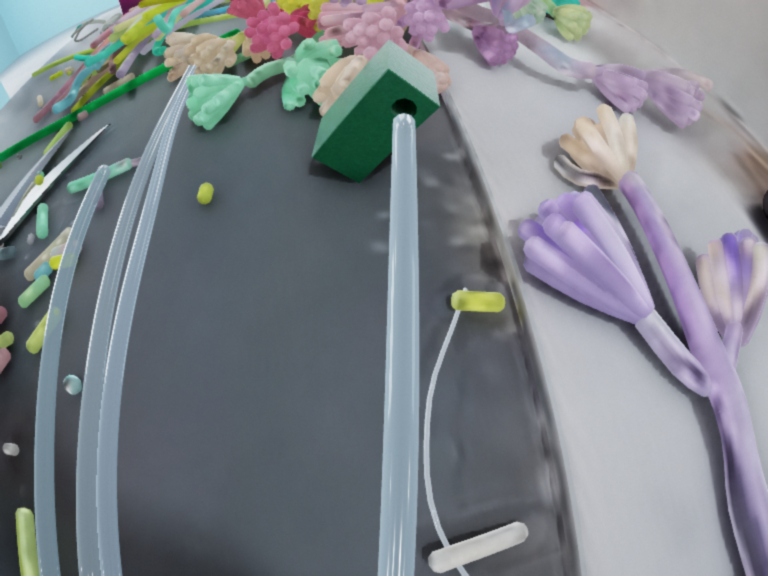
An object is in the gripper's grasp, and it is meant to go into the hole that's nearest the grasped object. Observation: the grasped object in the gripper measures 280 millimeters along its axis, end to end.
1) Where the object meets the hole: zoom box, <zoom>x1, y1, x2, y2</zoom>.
<zoom>330, 70, 460, 200</zoom>
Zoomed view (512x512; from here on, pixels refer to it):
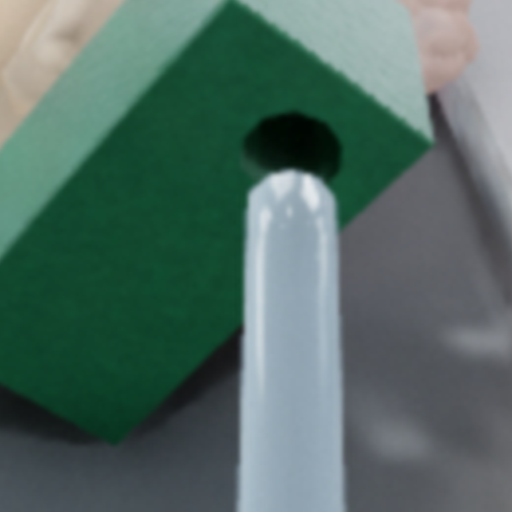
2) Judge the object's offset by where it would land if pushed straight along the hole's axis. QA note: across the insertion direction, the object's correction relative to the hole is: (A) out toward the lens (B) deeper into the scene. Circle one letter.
A
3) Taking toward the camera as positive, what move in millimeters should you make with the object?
0.8 mm
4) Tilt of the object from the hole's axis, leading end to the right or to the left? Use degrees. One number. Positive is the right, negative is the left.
1
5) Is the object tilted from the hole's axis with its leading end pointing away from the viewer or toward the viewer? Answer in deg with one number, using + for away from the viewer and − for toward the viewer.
-6
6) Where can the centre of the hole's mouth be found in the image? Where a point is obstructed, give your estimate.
(291, 155)
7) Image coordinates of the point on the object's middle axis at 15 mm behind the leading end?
(291, 317)
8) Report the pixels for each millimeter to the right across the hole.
12.7
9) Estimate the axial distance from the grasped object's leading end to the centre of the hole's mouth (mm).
3.8
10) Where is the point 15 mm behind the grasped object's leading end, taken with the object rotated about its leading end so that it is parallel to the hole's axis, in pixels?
(294, 300)
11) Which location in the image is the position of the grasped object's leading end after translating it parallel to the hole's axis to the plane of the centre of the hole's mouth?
(290, 164)
